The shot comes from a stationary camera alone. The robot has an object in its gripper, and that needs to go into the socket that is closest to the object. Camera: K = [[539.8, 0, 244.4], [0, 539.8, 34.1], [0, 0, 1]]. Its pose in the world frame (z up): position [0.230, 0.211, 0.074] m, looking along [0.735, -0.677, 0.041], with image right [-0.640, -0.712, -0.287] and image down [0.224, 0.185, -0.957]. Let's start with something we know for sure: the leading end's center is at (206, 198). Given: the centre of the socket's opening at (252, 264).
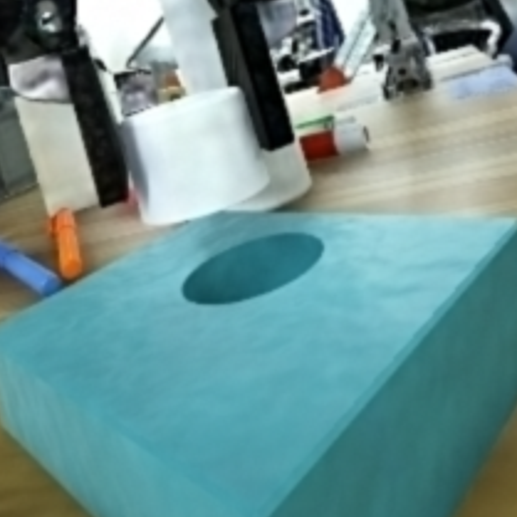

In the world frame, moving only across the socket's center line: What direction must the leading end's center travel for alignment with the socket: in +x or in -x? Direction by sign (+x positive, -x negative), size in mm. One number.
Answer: -10.1
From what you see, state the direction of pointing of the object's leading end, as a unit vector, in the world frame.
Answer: [0.00, 0.01, -1.00]
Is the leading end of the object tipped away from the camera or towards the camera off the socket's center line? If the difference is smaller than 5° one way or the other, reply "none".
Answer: none
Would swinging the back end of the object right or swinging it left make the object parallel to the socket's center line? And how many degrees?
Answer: left, 1°
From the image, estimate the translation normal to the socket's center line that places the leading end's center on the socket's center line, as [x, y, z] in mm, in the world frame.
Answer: [-10.1, -0.8, 0.0]
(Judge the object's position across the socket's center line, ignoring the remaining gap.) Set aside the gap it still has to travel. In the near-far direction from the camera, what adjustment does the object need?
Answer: Move it nearer the camera.
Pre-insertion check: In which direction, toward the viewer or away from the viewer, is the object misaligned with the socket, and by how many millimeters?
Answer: Away from the viewer, 7.8 mm
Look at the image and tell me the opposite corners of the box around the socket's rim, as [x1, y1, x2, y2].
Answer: [182, 233, 323, 304]
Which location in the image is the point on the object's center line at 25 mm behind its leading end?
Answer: (180, 106)
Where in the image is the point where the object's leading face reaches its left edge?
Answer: (142, 218)
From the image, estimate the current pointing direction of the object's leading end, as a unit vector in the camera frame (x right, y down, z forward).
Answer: [0.28, 0.96, -0.05]
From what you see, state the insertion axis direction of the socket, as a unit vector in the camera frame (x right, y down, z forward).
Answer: [0.29, 0.96, -0.04]
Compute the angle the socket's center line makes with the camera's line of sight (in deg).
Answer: 70°
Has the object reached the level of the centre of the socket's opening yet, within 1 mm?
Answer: no
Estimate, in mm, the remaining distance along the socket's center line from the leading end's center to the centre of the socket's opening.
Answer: 17.4 mm
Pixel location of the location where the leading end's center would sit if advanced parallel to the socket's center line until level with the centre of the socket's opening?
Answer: (225, 262)
